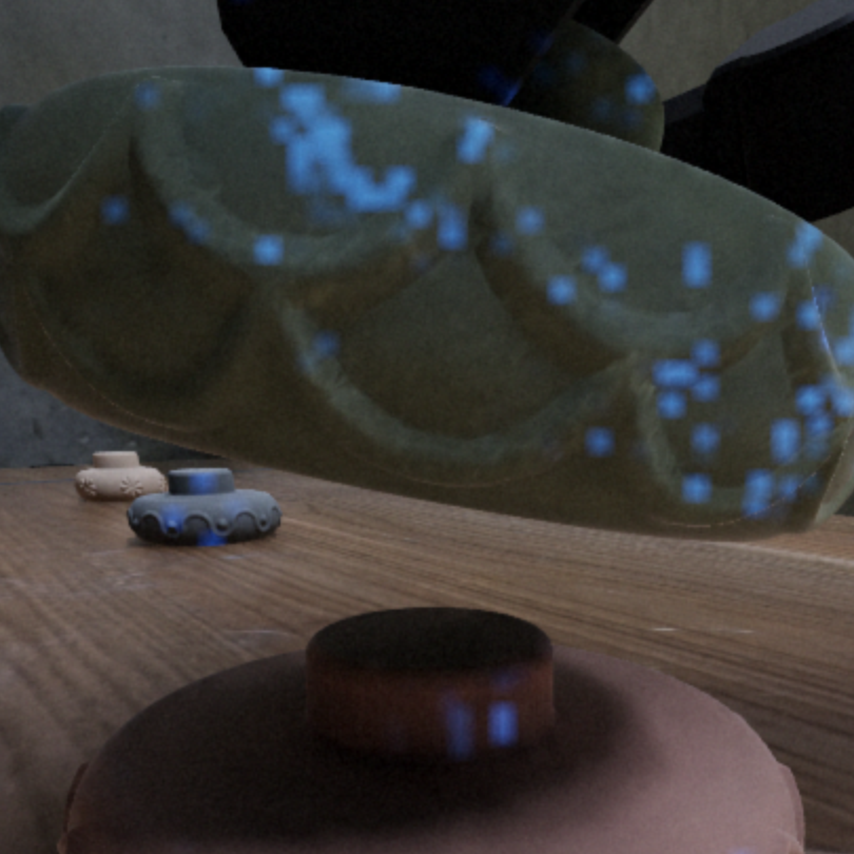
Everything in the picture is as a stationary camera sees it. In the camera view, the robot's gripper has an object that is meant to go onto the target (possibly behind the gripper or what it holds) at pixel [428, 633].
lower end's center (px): (430, 466)
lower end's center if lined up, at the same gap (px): (425, 464)
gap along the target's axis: 16 mm
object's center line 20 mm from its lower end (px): (475, 186)
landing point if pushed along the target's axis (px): (433, 643)
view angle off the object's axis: 86°
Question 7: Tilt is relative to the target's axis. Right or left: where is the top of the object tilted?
right
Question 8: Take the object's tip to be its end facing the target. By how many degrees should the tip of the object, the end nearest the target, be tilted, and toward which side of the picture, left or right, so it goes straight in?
11° to the right
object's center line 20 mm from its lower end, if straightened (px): (426, 181)
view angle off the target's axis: 74°
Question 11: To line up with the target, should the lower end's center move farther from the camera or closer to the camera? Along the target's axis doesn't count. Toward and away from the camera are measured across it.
farther
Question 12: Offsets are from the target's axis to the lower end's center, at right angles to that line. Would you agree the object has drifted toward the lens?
Yes
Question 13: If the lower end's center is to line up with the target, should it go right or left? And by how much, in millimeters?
0 mm
